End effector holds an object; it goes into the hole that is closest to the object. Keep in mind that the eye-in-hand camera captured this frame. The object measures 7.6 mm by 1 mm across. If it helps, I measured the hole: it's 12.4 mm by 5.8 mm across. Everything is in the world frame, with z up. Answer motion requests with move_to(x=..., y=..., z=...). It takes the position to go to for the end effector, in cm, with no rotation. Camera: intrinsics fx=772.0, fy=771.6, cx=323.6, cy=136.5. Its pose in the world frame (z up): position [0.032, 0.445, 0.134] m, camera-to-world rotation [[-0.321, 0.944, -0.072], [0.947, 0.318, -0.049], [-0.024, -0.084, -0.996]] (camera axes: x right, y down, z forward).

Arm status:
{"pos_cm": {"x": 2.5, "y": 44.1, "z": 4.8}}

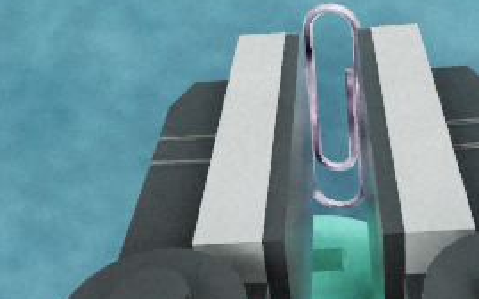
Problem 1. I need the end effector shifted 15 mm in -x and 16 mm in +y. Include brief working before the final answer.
Now at {"x": 2.5, "y": 44.1, "z": 4.8}
Move by {"x": -1.5, "y": 1.6, "z": 0.0}
x: 2.5 - 1.5 = 1.0
y: 44.1 + 1.6 = 45.7
z: 4.8 + 0.0 = 4.8
Final answer: move_to(x=1.0, y=45.7, z=4.8)
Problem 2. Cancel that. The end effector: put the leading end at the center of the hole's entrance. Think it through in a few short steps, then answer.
Now at {"x": 2.5, "y": 44.1, "z": 4.8}
Move by {"x": 0.8, "y": -0.3, "z": -0.1}
x: 2.5 + 0.8 = 3.3
y: 44.1 - 0.3 = 43.8
z: 4.8 - 0.1 = 4.7
Final answer: move_to(x=3.3, y=43.8, z=4.7)
